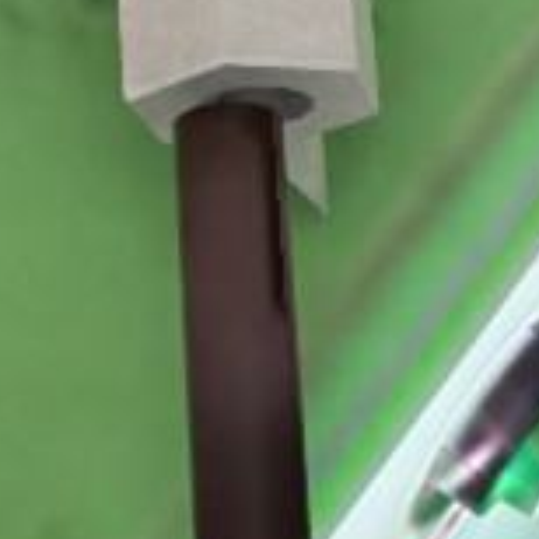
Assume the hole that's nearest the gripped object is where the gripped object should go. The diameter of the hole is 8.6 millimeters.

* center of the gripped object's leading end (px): (227, 123)
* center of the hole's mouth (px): (254, 107)
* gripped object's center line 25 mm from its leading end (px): (248, 479)
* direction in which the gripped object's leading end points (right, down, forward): [-0.06, -0.95, 0.31]
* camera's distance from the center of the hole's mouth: 15.5 cm
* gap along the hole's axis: 2 mm
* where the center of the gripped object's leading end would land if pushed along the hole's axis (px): (225, 91)

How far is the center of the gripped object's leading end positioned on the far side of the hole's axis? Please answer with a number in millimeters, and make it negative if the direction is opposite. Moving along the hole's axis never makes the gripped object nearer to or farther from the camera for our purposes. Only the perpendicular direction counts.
-4

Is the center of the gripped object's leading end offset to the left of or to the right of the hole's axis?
left

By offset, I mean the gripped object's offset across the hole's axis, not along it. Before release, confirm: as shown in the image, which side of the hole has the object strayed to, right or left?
Left

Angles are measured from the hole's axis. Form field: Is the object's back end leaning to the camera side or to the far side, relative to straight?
The back end leans 3.7° to the camera side.
